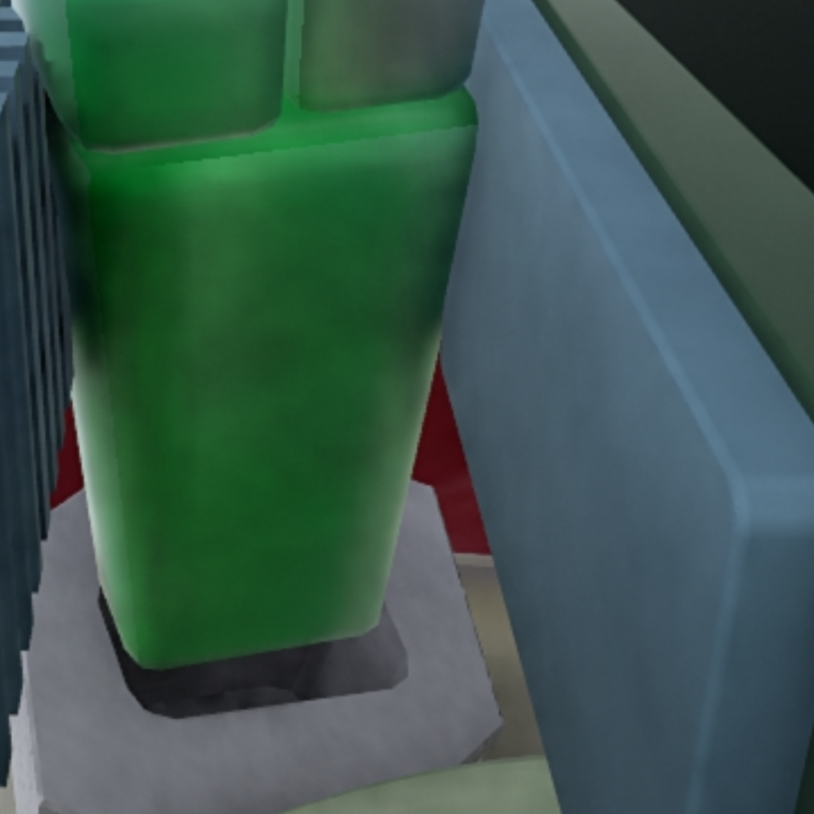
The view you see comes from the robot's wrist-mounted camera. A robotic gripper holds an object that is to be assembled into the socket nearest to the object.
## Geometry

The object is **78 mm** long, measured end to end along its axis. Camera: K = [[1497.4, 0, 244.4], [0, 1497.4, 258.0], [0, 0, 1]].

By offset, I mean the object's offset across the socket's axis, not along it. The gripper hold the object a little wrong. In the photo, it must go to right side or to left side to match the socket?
Right side
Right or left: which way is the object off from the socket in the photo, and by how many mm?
Left, 2 mm
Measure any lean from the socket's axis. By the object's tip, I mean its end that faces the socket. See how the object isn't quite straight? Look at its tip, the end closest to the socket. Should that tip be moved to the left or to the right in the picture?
Left
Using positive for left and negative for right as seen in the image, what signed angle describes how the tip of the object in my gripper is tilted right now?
-5.6°
